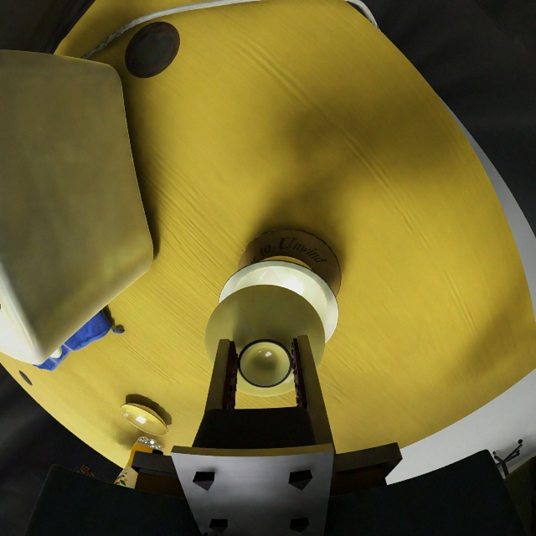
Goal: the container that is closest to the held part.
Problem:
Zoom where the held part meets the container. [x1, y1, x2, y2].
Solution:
[160, 200, 390, 430]
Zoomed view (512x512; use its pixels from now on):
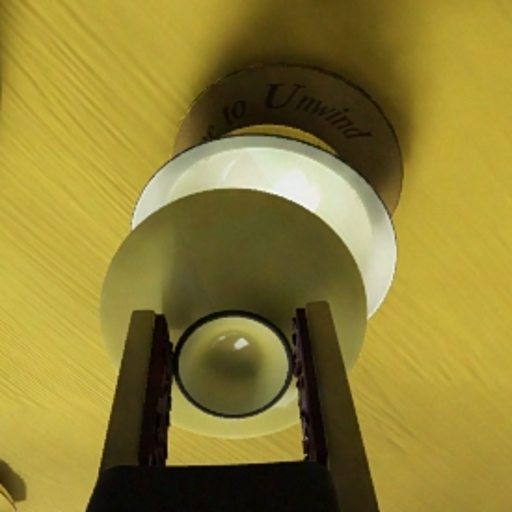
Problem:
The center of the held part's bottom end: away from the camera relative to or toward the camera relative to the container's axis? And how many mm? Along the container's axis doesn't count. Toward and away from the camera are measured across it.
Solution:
Toward, 4.7 mm
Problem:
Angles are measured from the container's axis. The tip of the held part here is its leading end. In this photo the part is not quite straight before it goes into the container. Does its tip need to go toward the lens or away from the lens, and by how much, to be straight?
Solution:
Toward the lens, 23°
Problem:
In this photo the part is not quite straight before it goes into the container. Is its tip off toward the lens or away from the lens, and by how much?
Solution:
Away from the lens, 23°
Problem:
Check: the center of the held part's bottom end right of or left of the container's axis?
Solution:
Left
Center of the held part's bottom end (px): (233, 321)
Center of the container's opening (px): (261, 259)
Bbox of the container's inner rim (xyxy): [136, 139, 390, 351]
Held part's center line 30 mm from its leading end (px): (233, 365)
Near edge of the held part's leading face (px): (255, 188)
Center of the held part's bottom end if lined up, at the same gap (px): (246, 336)
